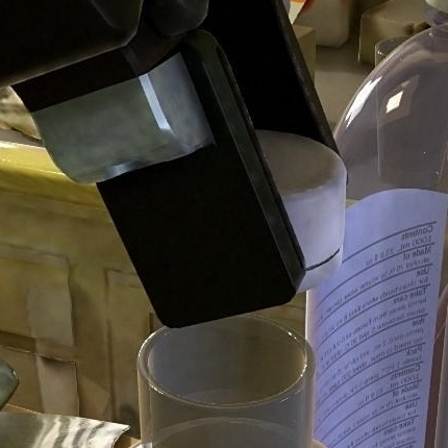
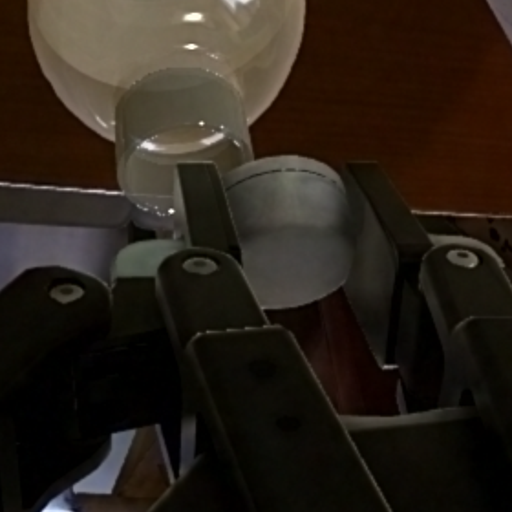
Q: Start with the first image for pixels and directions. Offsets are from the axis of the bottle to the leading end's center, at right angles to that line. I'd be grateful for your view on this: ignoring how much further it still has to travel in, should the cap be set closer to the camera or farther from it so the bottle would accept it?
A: closer
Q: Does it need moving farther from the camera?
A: No.
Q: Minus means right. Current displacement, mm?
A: -4.0 mm
